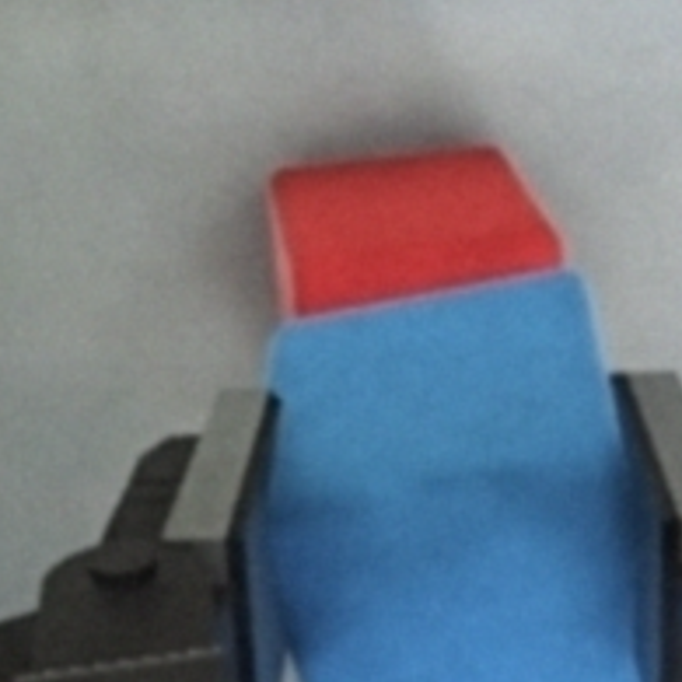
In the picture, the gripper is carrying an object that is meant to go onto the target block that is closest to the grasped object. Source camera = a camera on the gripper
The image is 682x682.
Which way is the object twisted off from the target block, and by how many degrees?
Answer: Counterclockwise, 10°

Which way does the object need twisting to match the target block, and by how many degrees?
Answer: Clockwise, 10°

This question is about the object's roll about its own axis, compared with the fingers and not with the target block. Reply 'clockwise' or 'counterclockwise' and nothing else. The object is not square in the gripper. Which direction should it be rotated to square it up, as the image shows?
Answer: clockwise

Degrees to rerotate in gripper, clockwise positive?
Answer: +10°

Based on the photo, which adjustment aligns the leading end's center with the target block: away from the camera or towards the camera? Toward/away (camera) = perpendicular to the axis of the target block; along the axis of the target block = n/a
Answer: Away

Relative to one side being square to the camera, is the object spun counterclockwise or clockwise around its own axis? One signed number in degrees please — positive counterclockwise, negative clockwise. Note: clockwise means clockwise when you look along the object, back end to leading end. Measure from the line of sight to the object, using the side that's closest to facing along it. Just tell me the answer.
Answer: 10
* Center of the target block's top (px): [439, 386]
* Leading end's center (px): [460, 432]
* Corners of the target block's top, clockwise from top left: [296, 271], [564, 238], [565, 487], [321, 526]
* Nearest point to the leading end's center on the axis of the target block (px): [491, 513]
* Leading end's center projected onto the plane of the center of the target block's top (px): [411, 312]
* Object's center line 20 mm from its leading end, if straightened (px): [501, 533]
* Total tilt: 11 degrees
